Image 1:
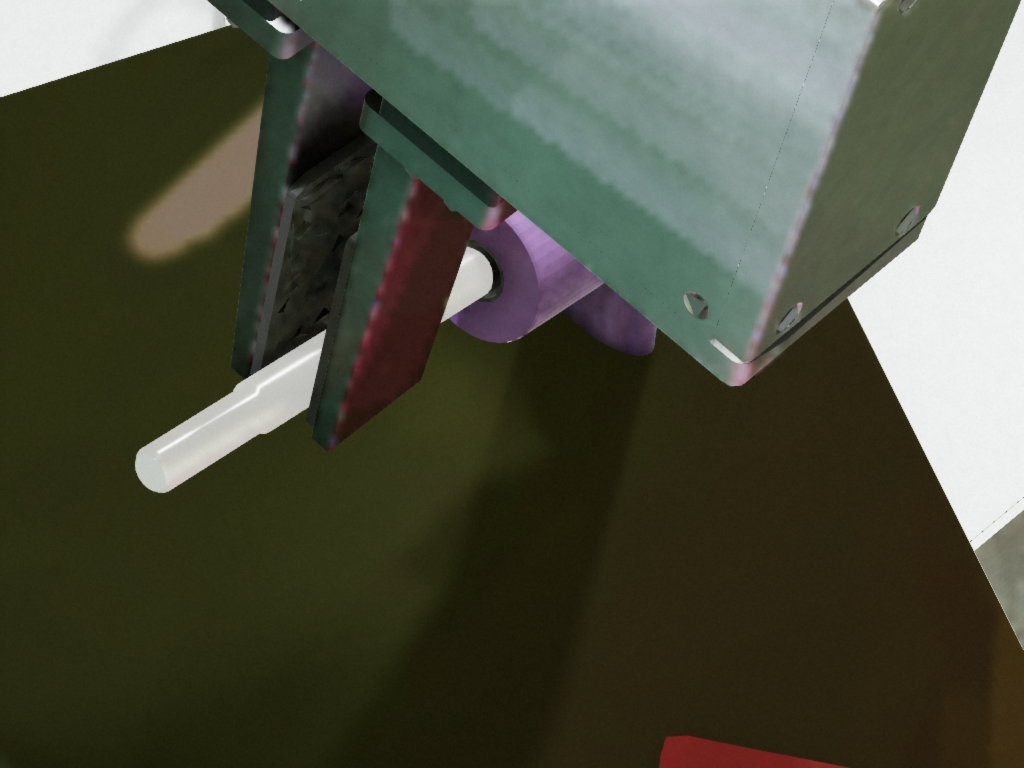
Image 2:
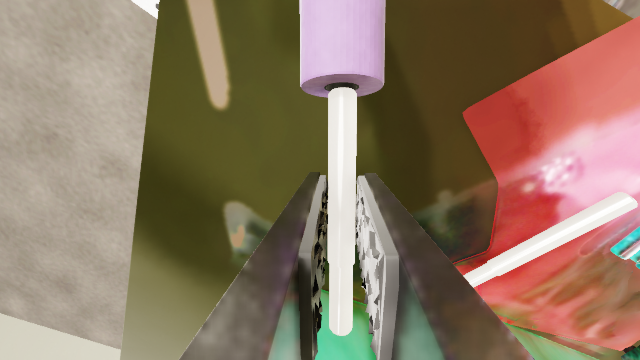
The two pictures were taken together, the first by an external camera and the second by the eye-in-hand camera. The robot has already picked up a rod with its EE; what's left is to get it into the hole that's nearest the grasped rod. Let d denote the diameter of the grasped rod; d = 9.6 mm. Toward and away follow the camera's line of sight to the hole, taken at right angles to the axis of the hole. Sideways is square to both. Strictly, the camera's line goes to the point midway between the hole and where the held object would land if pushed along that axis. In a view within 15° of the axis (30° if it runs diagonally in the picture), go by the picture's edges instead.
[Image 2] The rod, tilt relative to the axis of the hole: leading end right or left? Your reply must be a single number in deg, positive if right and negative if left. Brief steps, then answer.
Leading end at (342, 90)
50 mm back along its center line: (341, 236)
If it were straight, that would be at (341, 236)
The difference has a component of 0.3 px left
At about 2.86 px/mm, that's 0.3 / 2.86 = 0.1 mm
Its back end leans asin(0.1 / 50) = 0° that way
=> 0
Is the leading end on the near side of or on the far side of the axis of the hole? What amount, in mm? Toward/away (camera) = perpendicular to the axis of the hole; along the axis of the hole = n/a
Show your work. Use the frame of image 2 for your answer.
Image 2: leading end at (342, 90), hole at (341, 87)
Image 1: leading end at (475, 268), hole at (477, 271)
Let g be the gap along the axis, d the offset away from image 2's camera, and s the offset to the right in image 2
s ≈ 0.3 mm
In image 2 it looks 1.0 mm out along the axis: 0.96 g + 0.28 d = 1.0
In image 1 it looks -0.5 mm across the axis (down is positive): 0.44 d + 0.9 s = -0.5
Solving: g = 1.6 mm, d = -1.8 mm
=> near side, 1.8 mm
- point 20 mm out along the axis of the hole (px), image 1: (404, 316)
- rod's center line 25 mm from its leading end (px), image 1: (384, 325)
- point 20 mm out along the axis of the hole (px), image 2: (341, 146)
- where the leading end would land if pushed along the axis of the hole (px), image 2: (342, 86)
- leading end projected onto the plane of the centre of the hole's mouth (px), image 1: (481, 265)
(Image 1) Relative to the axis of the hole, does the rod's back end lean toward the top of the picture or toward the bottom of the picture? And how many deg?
0°
